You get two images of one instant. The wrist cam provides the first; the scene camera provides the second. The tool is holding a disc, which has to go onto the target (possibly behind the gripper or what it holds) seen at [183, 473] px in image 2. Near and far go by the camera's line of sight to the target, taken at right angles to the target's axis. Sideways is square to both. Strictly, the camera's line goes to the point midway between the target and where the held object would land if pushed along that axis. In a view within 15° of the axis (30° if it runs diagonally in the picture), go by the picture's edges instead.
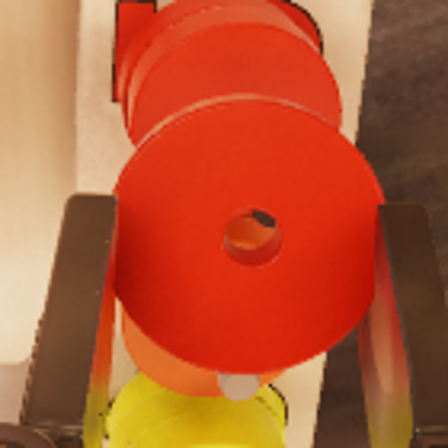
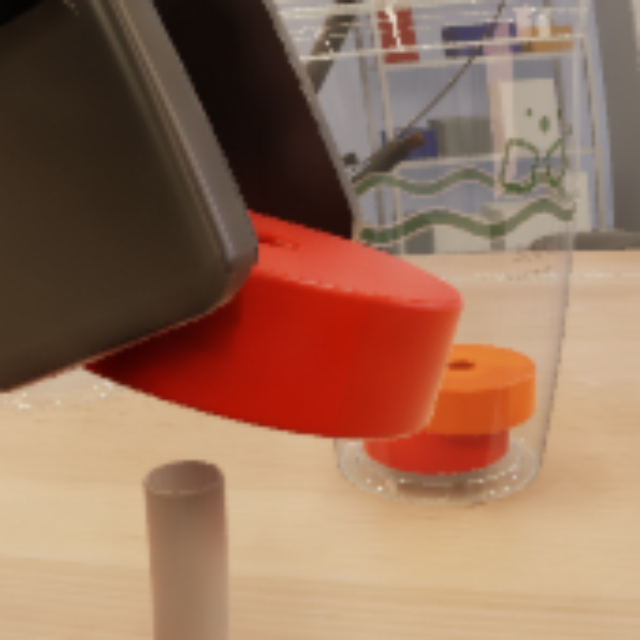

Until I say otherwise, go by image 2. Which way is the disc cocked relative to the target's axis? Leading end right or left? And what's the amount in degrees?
Left, 19°
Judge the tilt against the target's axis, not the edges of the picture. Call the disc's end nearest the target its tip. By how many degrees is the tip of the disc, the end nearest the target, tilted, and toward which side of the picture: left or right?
19° to the left
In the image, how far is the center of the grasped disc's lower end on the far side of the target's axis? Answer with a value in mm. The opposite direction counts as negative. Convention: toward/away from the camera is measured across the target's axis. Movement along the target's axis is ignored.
4.9
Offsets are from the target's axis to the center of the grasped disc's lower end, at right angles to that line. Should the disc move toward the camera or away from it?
toward
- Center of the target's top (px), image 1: [275, 209]
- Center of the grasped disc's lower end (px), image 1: [244, 226]
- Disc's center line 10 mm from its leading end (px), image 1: [247, 241]
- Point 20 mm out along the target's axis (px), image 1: [303, 281]
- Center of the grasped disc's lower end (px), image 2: [221, 353]
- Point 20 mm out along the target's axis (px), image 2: [157, 227]
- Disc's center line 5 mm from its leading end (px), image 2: [235, 295]
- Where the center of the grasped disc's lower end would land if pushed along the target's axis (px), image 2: [228, 448]
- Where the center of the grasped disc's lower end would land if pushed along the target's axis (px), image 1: [235, 197]
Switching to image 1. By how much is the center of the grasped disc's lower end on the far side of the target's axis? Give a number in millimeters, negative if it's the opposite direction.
-4.0
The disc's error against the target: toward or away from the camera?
Toward
